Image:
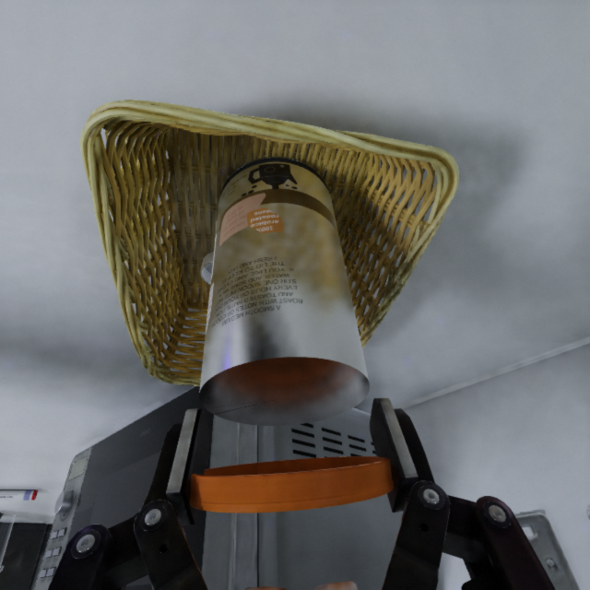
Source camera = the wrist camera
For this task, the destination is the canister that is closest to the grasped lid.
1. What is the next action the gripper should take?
Tilt the grasped lid's tail end 16° nearer to the camera, pivoting on its leading end. Shift the grasped lid 0.7 mm to the left and 3.6 mm nearer to the camera. Then push it straight on.
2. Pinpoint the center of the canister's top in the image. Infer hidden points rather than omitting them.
(285, 397)
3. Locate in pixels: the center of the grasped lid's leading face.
(290, 464)
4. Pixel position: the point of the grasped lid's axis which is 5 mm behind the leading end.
(291, 478)
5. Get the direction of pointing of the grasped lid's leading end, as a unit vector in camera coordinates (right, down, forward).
[-0.07, -0.93, 0.37]
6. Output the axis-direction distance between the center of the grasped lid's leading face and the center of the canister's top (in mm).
26.0 mm
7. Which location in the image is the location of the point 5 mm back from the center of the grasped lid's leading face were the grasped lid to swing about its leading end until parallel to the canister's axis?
(291, 478)
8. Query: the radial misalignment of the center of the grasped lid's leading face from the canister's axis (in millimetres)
3.7 mm
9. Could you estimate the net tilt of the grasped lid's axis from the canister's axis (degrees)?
16°
